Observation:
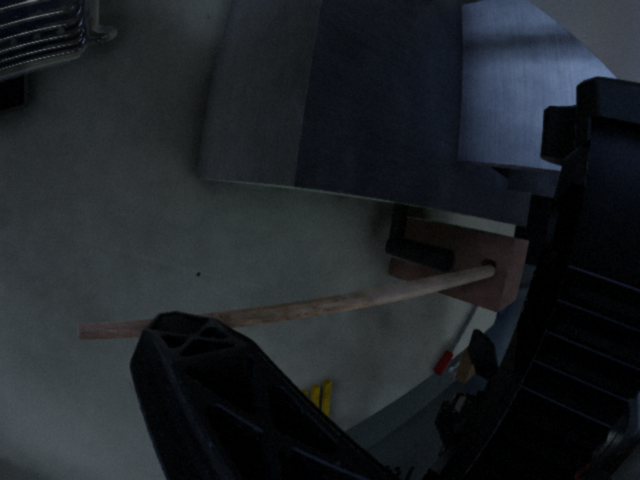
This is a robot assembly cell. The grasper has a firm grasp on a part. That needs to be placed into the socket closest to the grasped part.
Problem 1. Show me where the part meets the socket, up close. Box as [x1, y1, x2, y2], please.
[450, 220, 550, 320]
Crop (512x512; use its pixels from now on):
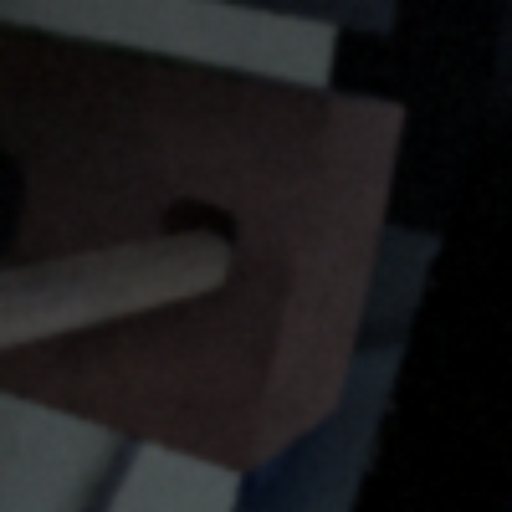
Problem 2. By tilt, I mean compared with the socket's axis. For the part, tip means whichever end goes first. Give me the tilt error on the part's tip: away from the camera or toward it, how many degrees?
Toward the camera, 5°
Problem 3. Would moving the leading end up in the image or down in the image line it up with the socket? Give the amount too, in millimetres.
Up, 2.9 mm
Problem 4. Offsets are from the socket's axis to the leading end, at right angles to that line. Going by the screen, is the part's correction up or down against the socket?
The correction is up on the screen.
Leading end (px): [206, 258]
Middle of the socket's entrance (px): [195, 241]
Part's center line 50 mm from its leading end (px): [51, 297]
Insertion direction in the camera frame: [0.77, 0.02, 0.64]
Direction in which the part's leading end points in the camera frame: [0.82, -0.01, 0.57]
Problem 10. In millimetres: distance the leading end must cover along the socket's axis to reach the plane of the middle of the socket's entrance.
Unclear from this far: about 0 to 16 mm. A closer look would help.
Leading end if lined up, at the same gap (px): [185, 244]
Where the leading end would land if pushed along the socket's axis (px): [216, 256]
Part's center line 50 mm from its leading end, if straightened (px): [84, 287]
